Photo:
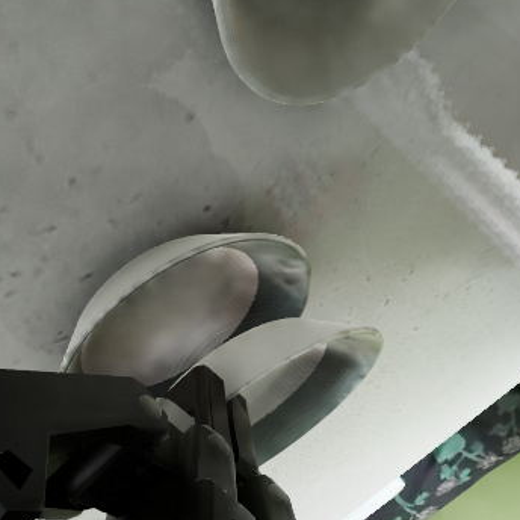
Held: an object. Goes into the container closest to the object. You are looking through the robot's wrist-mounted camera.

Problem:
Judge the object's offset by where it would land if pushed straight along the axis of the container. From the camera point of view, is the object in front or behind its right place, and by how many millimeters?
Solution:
Behind, 6 mm

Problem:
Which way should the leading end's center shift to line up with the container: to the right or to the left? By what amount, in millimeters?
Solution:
4 mm left

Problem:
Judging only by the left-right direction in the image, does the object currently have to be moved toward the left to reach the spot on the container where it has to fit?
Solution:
Yes

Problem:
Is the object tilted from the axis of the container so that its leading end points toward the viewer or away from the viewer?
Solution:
Toward

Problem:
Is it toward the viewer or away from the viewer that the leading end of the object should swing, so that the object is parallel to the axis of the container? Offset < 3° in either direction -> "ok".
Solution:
Away

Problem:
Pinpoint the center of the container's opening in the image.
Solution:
[191, 348]

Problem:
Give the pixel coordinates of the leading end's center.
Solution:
[226, 377]

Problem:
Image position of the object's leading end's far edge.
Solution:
[241, 399]

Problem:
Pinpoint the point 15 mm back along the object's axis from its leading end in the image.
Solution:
[253, 415]

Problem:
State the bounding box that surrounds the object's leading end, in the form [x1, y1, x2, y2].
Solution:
[146, 314, 301, 433]

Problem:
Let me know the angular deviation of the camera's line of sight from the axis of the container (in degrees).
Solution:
62

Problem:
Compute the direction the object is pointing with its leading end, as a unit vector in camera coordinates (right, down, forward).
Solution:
[-0.55, -0.78, 0.30]

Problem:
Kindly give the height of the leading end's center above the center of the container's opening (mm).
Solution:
12

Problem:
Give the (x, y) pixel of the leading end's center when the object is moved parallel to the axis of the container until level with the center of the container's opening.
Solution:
[206, 349]
